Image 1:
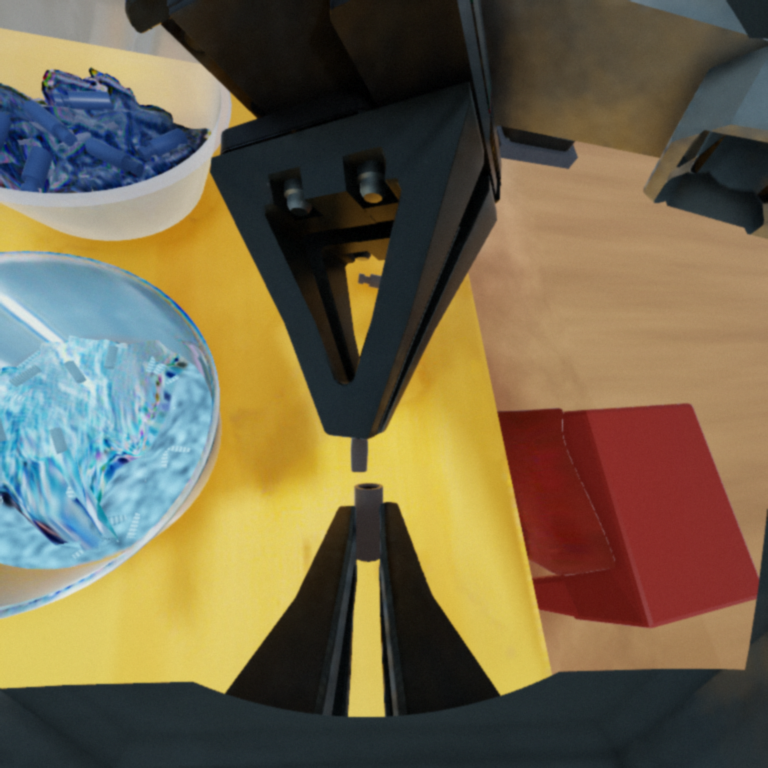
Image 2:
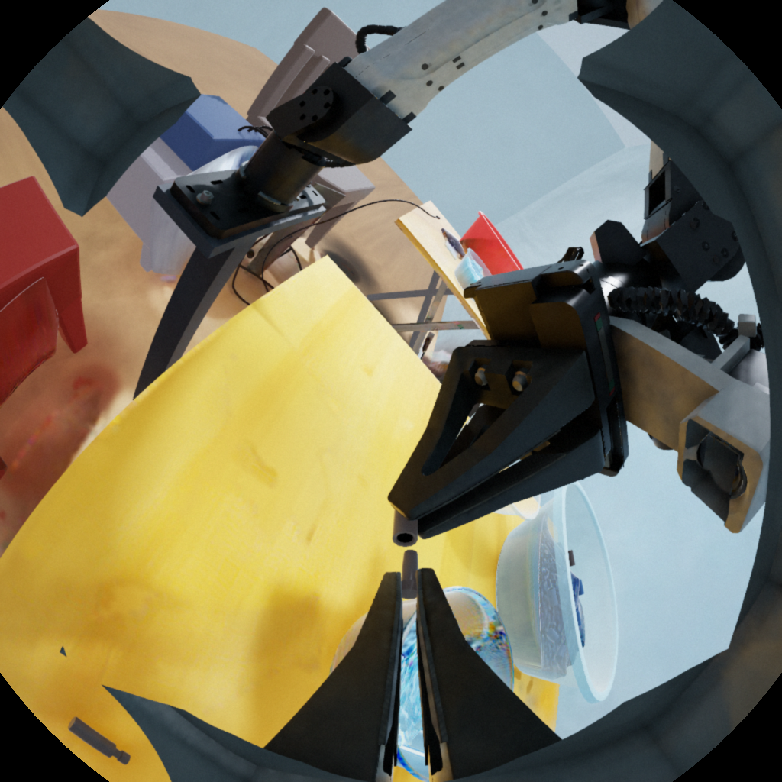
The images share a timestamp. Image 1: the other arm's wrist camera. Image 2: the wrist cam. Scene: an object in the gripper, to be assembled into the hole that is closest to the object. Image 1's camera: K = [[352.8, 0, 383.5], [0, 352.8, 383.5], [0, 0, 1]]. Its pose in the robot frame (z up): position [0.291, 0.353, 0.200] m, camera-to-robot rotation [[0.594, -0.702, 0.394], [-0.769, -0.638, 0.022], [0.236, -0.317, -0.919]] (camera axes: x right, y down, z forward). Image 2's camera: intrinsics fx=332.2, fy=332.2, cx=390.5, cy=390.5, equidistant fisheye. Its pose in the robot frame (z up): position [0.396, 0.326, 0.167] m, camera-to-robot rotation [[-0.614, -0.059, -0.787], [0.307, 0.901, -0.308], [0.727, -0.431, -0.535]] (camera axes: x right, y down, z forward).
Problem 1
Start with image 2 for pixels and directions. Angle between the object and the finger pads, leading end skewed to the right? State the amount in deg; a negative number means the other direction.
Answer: +3
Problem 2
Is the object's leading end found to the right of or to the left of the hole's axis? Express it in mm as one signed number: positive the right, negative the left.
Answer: +2
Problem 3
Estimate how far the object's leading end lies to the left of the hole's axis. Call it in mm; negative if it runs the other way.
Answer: -2
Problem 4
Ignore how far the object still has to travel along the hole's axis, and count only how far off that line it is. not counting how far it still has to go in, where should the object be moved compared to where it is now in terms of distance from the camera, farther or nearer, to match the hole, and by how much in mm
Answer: nearer, 2 mm
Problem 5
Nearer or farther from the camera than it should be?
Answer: farther
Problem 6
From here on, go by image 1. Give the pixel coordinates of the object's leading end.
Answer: (359, 471)
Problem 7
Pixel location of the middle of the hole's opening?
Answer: (368, 486)
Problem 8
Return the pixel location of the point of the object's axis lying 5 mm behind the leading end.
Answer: (359, 453)
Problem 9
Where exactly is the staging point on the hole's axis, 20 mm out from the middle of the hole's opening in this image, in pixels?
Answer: (370, 418)
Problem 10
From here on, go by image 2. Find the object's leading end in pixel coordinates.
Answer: (410, 553)
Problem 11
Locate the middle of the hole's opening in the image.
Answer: (405, 539)
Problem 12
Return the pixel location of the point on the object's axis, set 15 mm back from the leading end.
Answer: (409, 591)
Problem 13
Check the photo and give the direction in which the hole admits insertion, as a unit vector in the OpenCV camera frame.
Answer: [0.08, -0.41, 0.91]
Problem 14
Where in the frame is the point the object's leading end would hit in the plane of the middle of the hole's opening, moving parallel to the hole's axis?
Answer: (411, 543)
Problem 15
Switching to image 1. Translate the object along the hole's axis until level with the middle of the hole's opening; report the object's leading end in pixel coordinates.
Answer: (358, 487)
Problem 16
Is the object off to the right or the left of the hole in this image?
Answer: The left
